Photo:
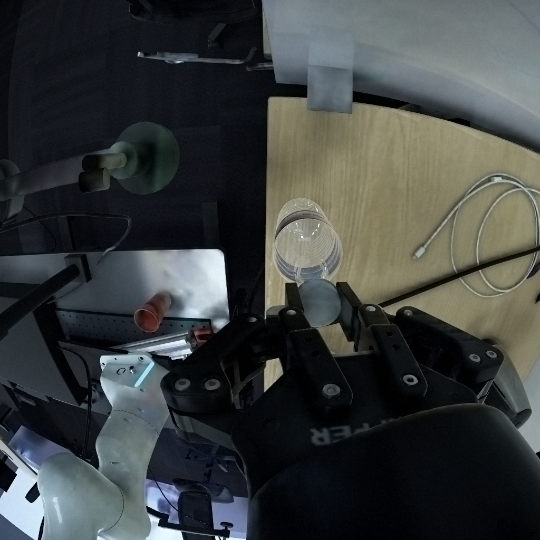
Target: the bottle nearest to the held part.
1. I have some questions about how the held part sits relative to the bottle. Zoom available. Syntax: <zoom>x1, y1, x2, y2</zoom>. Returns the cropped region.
<zoom>270, 240, 370, 340</zoom>
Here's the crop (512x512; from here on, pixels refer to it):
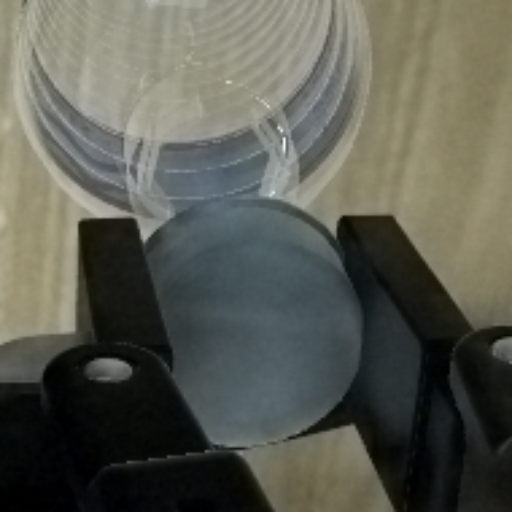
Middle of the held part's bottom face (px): [236, 305]
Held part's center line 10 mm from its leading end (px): [250, 342]
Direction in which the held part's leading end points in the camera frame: [-0.01, -0.34, 0.94]
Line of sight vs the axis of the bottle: 25 degrees
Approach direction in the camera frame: [0.06, -0.39, 0.92]
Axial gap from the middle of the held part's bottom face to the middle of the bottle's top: 36 mm
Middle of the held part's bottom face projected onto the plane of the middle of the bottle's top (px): [214, 183]

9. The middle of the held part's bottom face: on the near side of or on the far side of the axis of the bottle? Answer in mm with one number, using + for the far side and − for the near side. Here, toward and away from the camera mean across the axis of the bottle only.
0

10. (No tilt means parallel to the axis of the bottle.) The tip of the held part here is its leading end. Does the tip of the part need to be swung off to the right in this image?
Yes.
